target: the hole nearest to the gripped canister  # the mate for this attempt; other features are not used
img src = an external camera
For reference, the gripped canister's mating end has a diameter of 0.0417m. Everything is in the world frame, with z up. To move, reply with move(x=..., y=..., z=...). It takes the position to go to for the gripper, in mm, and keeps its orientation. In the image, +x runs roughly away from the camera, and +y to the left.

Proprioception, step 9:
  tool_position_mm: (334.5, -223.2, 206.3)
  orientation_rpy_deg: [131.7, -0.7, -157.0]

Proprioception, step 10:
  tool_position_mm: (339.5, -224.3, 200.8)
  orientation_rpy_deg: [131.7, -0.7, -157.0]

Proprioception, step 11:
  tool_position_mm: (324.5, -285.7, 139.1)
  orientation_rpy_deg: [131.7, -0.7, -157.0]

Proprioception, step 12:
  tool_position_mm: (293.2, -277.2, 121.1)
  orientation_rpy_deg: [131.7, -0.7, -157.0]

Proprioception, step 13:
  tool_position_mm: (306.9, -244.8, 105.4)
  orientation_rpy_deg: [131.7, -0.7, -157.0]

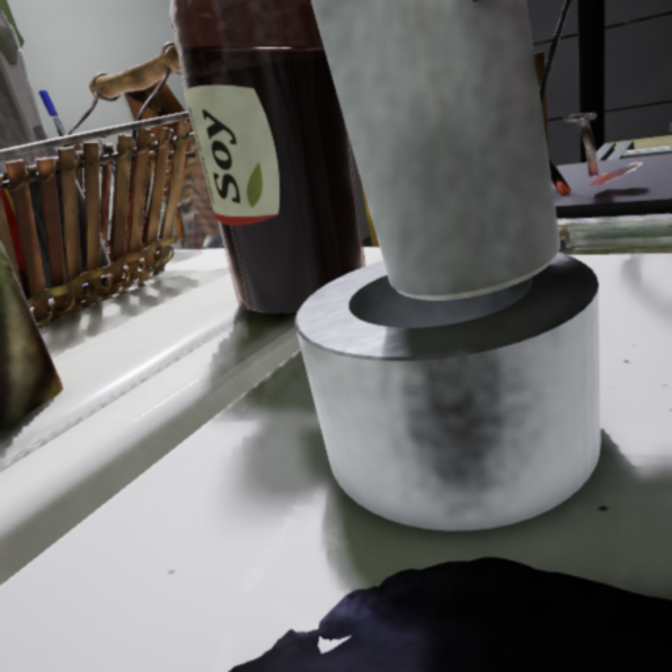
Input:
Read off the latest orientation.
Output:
[131.7, -0.7, -157.0]

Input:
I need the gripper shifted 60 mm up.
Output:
move(x=306.9, y=-244.8, z=165.4)
